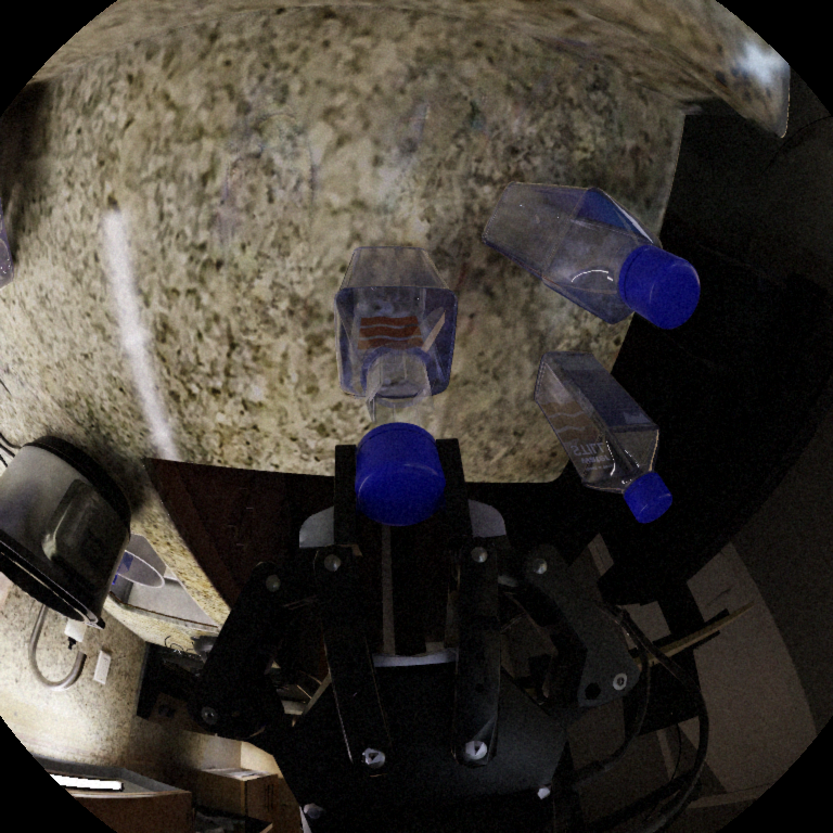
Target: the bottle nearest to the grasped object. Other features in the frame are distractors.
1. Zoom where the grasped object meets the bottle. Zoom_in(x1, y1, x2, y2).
zoom_in(270, 310, 510, 550)
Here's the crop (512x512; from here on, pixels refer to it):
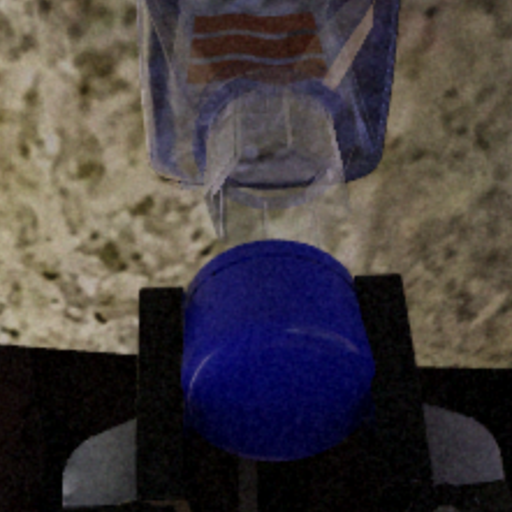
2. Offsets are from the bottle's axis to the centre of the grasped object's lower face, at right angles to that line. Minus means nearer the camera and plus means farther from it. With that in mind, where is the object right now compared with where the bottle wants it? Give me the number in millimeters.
+15.9 mm
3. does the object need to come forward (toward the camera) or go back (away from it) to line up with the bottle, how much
forward, 15.9 mm
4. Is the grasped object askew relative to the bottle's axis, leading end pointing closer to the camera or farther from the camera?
farther
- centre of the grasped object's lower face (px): (271, 314)
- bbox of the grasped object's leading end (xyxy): [182, 239, 359, 379]
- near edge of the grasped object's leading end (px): (265, 239)
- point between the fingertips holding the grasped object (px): (271, 303)
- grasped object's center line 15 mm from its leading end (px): (277, 372)
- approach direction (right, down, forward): [-0.09, -0.60, 0.79]
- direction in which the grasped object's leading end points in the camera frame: [-0.10, -0.53, 0.84]
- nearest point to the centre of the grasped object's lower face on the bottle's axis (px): (282, 242)
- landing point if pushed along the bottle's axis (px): (269, 276)
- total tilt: 4.9°
